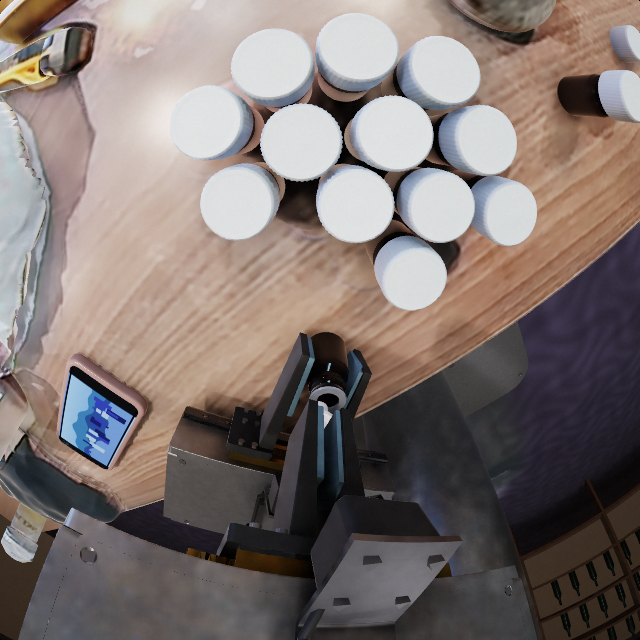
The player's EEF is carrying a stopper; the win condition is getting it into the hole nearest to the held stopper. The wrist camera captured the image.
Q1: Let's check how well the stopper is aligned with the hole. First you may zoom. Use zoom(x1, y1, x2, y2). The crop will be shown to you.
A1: zoom(280, 340, 380, 440)
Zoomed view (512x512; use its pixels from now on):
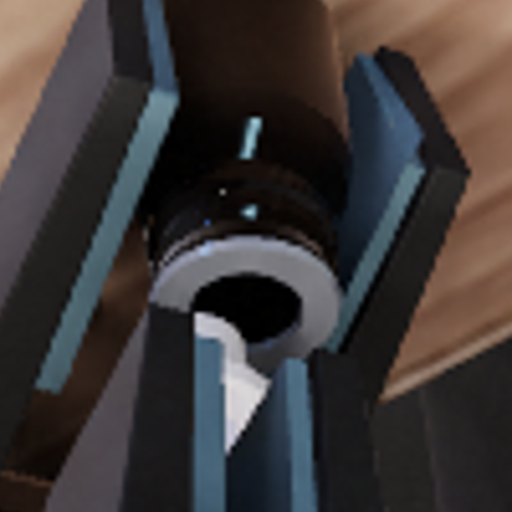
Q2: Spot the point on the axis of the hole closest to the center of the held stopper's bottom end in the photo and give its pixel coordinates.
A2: [246, 332]
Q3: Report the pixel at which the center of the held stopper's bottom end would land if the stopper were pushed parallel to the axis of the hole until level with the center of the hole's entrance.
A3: [193, 331]
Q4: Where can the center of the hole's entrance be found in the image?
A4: [245, 313]
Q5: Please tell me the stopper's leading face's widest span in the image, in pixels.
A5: 103 px
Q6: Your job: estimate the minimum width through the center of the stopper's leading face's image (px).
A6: 75 px
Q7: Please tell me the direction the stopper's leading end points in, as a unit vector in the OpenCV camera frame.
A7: [-0.02, -0.44, 0.90]
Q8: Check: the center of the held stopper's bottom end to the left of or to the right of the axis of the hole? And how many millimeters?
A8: left, 5.2 mm
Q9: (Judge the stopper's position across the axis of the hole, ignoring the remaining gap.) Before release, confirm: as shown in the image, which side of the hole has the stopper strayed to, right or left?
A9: Left
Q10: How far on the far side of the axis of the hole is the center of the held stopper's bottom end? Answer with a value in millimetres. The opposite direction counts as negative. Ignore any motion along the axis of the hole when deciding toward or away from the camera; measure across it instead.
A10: 2.4
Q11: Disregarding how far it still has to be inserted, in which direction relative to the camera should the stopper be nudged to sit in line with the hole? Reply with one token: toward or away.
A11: toward
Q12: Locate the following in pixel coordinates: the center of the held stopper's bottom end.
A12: [193, 350]
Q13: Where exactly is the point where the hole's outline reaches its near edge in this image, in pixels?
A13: [244, 274]
